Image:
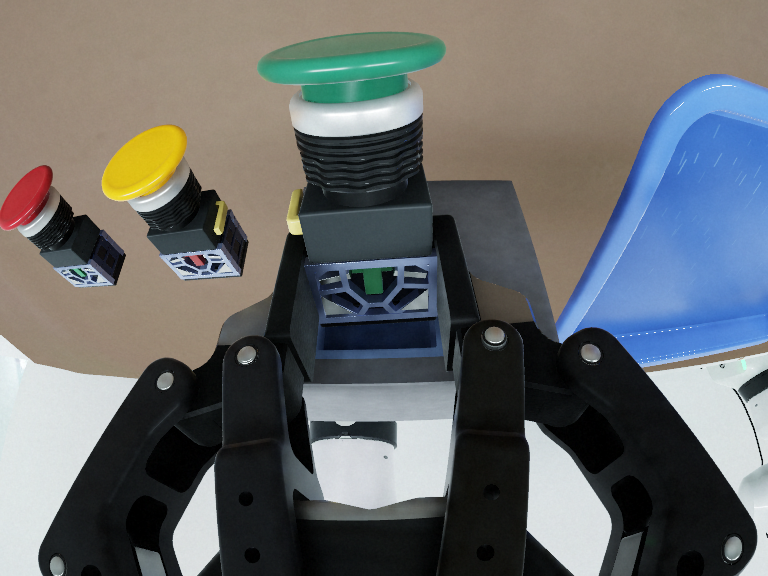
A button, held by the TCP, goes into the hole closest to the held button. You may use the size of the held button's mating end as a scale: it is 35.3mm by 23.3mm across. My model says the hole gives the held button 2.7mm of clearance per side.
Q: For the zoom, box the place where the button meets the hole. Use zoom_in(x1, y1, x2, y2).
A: zoom_in(180, 0, 600, 420)
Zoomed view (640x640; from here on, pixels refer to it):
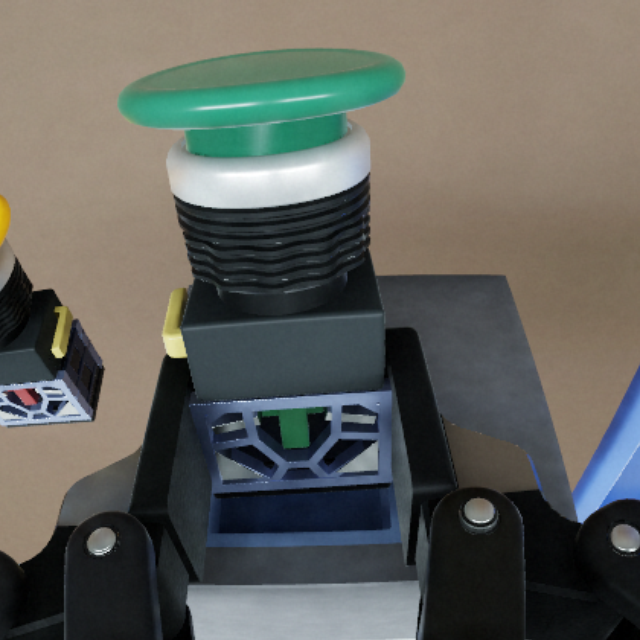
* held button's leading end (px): (301, 455)
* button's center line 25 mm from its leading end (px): (290, 359)
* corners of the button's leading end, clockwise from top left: (223, 426), (379, 415), (391, 489), (214, 500)
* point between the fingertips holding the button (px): (294, 375)
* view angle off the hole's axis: 32 deg
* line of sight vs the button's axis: 44 deg
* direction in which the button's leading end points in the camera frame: [0.07, 0.71, 0.70]
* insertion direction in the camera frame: [0.06, 0.57, 0.82]
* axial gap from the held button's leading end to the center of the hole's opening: 5 mm
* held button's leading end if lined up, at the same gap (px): (290, 458)
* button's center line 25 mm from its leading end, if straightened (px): (291, 377)
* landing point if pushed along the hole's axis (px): (303, 469)

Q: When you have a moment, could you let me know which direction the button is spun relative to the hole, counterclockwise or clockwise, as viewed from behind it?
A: Counterclockwise

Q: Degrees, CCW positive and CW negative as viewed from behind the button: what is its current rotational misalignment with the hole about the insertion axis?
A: 2°

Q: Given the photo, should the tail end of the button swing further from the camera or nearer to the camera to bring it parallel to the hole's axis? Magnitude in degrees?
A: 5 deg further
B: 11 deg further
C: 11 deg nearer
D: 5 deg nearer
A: C
